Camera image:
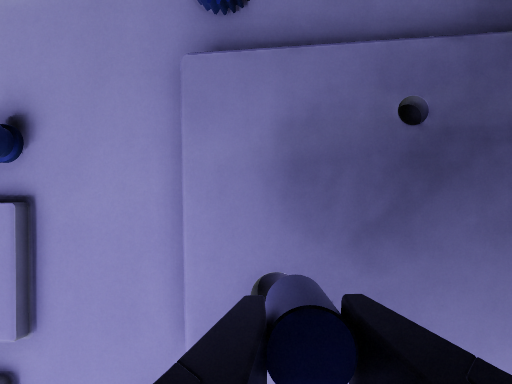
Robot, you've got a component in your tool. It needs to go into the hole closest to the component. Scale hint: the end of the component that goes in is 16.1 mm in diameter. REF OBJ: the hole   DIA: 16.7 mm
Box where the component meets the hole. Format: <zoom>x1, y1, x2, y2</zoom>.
<zoom>190, 174, 400, 384</zoom>
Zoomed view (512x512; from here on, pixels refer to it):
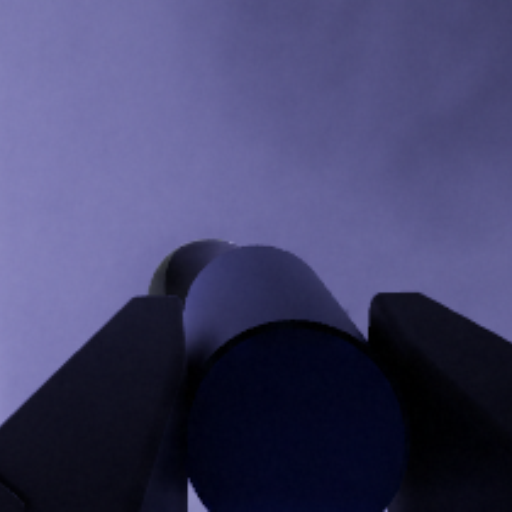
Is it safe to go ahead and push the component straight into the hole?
No. Swing the component's tail end 8° left, pivoting on its leading end. Move the component 8.5 mm left and 3.8 mm down in the image. Then push it straight in.
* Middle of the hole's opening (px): [211, 304]
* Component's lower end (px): [257, 318]
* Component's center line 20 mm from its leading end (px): [269, 355]
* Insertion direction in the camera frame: [0.16, 0.02, 0.99]
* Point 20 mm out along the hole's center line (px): [190, 335]
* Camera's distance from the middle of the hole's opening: 17.1 cm
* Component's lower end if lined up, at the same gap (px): [179, 351]
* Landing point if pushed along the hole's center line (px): [276, 277]
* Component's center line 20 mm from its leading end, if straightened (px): [239, 360]
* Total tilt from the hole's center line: 8°
